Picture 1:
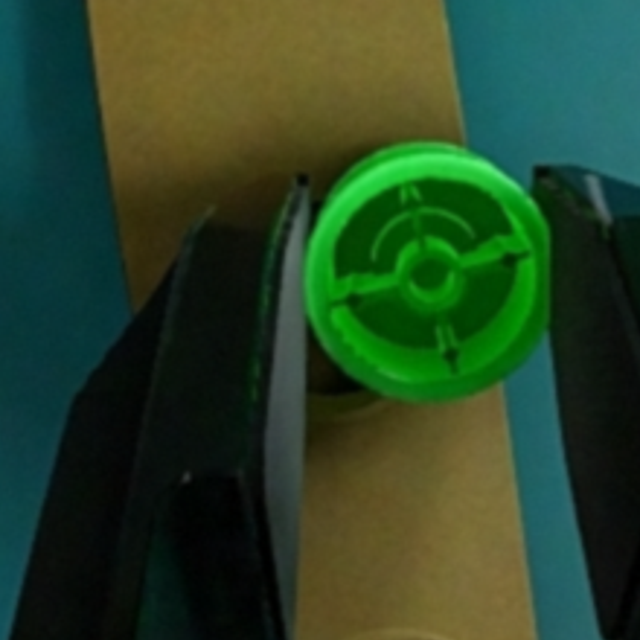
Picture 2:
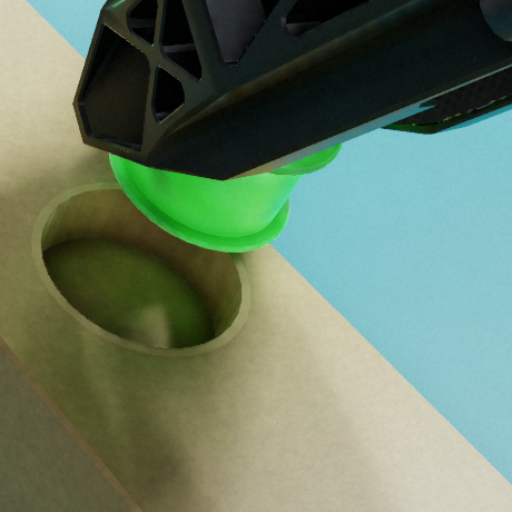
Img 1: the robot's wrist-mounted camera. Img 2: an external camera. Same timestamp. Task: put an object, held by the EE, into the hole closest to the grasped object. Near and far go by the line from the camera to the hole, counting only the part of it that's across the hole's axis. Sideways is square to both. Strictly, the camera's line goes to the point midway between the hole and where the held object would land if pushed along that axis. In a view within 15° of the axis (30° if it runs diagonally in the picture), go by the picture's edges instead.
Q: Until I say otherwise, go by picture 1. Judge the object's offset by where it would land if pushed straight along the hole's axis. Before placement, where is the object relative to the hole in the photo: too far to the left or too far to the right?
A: It's too far to the right.
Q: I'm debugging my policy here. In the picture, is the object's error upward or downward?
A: Upward
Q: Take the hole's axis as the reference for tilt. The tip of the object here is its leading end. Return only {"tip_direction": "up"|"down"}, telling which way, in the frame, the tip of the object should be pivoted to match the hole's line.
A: {"tip_direction": "down"}
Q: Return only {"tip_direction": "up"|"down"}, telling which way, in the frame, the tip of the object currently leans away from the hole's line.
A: {"tip_direction": "up"}
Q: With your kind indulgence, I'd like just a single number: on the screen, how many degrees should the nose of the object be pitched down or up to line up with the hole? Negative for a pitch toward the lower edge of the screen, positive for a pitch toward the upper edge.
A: -5°
